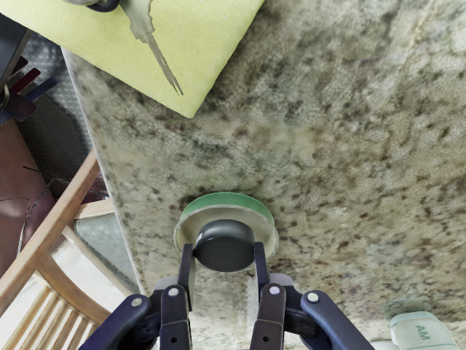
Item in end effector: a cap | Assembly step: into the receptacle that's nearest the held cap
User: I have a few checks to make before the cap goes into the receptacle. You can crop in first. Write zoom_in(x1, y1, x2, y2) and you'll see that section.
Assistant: zoom_in(110, 110, 290, 290)
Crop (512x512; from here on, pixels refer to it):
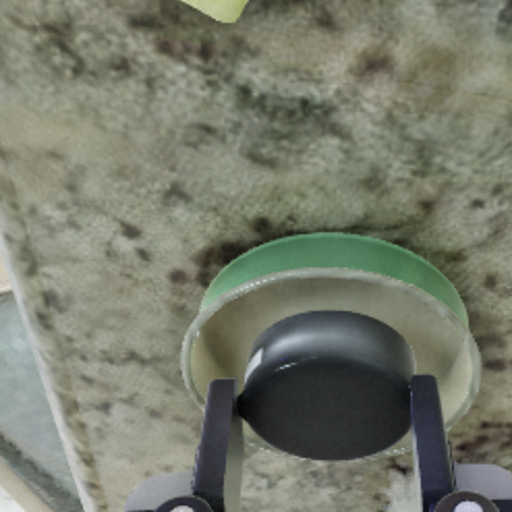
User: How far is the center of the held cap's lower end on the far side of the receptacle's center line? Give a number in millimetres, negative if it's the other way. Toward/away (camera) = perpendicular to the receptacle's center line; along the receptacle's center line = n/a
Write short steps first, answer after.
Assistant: Leading end at (331, 365), receptacle at (330, 378)
Gap along the axis ≈ 2.3 mm
Pushed straight in, it lands at (332, 357)
Its miss has a component of 20.9 px to the near side
Scale that way ≈ 2.6 px/mm
Offset = 20.9 / 2.6 = 8.0 mm
Final answer: -8.0
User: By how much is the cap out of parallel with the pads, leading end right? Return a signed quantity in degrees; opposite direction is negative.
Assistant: 1
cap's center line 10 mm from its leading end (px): (330, 400)
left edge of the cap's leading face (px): (247, 361)
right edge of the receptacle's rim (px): (472, 386)
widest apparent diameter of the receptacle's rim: 283 px
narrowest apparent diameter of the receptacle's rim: 179 px
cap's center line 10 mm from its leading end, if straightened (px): (329, 400)
